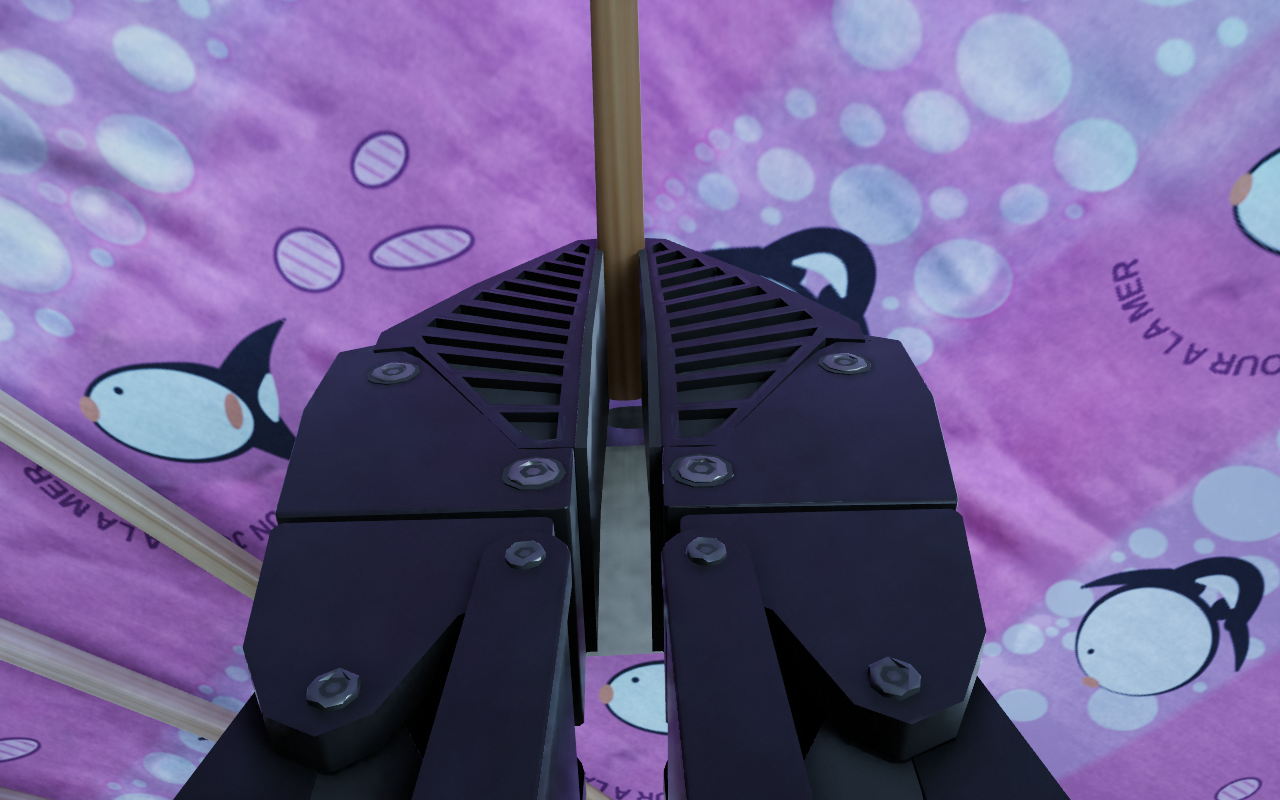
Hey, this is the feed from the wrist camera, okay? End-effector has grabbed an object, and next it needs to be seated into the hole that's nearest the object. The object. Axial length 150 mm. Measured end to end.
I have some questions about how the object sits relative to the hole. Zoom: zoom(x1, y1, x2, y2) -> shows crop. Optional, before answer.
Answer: zoom(540, 210, 790, 460)
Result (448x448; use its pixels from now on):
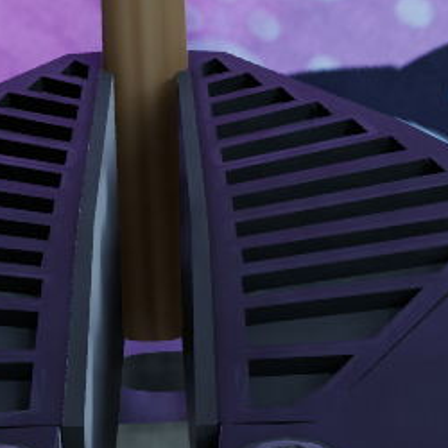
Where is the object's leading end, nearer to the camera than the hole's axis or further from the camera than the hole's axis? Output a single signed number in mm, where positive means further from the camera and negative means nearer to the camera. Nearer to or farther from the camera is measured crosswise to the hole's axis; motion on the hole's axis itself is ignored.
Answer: 1.7
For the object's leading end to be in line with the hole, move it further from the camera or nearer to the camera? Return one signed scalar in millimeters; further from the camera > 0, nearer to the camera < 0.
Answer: -1.7
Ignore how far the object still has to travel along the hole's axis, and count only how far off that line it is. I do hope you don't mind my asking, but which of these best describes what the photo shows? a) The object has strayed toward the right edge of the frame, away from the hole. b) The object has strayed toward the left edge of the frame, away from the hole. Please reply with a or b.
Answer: b
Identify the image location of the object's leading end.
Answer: [152, 334]
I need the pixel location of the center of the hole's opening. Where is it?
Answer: [172, 371]
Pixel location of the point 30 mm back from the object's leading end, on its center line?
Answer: [143, 17]
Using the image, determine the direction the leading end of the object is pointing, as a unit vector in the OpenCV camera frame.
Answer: [0.02, 0.90, 0.44]
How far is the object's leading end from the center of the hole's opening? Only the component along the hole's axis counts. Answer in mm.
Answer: 3.0 mm
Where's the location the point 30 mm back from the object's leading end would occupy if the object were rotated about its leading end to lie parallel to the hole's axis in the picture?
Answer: [142, 19]
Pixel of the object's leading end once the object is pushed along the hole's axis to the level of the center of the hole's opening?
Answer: [153, 363]
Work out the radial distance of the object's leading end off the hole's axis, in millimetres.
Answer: 2.4 mm
